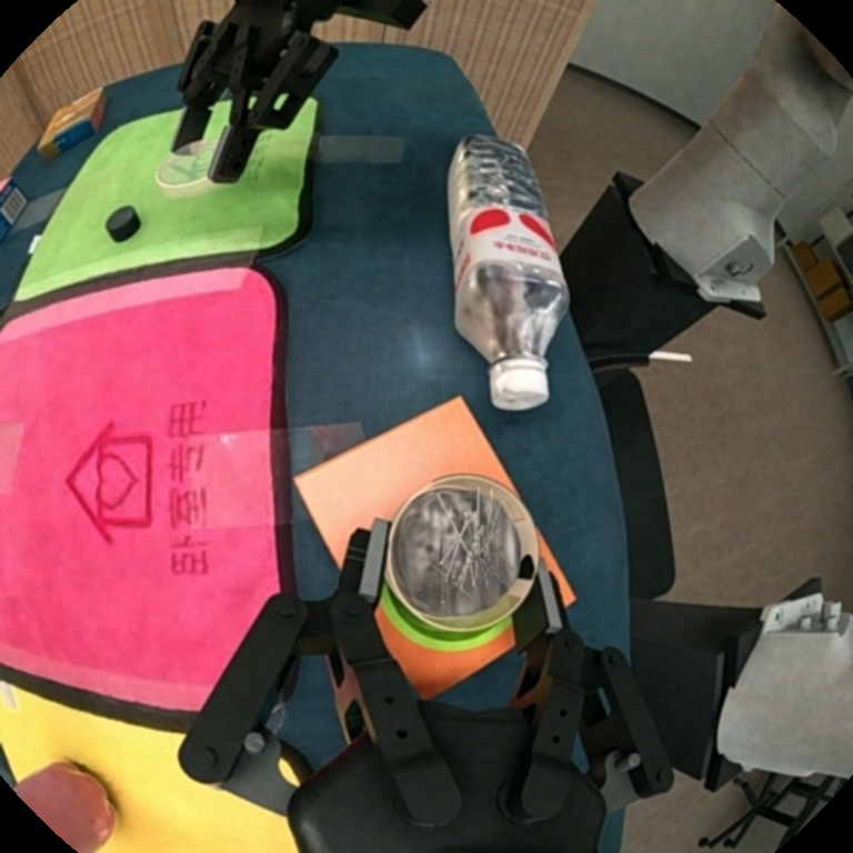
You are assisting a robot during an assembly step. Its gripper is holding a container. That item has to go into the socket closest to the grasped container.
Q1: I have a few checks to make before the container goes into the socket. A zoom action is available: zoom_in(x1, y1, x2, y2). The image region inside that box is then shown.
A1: zoom_in(280, 470, 570, 760)
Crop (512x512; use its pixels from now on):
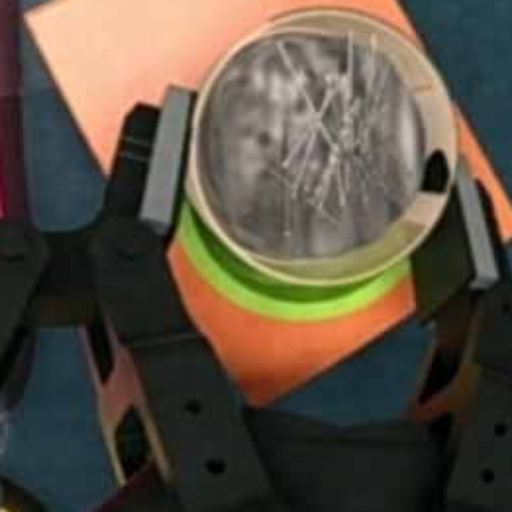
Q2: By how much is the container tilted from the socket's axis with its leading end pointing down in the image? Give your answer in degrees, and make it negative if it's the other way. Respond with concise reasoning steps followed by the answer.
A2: Leading end at [299, 146]
30 mm back along its center line: [341, 148]
If it were straight, that would be at [336, 150]
The difference has a component of 2.7 px up in the image
At about 4.99 px/mm, that's 2.7 / 4.99 = 0.5 mm
Its rear end leans asin(0.5 / 30) = 1° that way, so its leading end points down in the image
Final answer: 1
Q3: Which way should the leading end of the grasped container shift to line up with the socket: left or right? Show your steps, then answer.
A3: Leading end at [299, 146], socket at [313, 185]
Gap along the axis ≈ 4.7 mm
Pushed straight in, it lands at [295, 145]
Its miss has a component of 17.9 px left
Scale that way ≈ 3.94 px/mm
Offset = 17.9 / 3.94 = 4.5 mm
Final answer: right
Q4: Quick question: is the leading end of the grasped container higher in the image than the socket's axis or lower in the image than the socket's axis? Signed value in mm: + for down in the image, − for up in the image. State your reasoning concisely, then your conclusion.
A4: Leading end at [299, 146], socket at [313, 185]
Gap along the axis ≈ 4.7 mm
Pushed straight in, it lands at [295, 145]
Its miss has a component of 40.0 px up in the image
Scale that way ≈ 3.97 px/mm
Offset = 40.0 / 3.97 = 10.1 mm
Final answer: -10.1
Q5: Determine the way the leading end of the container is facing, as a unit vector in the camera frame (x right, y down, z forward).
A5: [-0.21, 0.30, 0.93]
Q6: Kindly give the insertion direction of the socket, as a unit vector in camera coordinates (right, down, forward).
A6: [-0.18, 0.29, 0.94]
